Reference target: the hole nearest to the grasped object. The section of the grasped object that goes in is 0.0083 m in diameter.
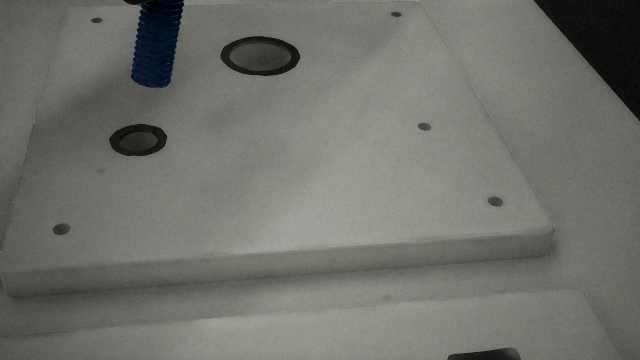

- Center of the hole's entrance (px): (138, 139)
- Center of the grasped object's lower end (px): (150, 80)
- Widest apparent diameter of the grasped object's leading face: 40 px
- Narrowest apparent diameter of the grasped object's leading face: 17 px
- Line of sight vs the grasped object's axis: 65.0°

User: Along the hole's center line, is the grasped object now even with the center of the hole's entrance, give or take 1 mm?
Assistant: No
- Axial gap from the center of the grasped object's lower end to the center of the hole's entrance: 18.2 mm
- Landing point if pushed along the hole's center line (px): (157, 149)

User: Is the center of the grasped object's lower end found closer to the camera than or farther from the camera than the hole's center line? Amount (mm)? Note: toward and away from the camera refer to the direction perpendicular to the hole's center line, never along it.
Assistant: Closer, 4.6 mm

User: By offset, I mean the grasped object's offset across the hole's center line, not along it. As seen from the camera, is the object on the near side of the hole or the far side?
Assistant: near

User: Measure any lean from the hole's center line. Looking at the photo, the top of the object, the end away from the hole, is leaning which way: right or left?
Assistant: right

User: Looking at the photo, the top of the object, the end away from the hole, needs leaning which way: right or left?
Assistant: left

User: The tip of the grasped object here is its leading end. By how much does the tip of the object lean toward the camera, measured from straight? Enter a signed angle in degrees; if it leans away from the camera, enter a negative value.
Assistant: 4.9°

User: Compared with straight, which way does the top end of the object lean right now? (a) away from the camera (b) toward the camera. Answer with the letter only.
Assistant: a
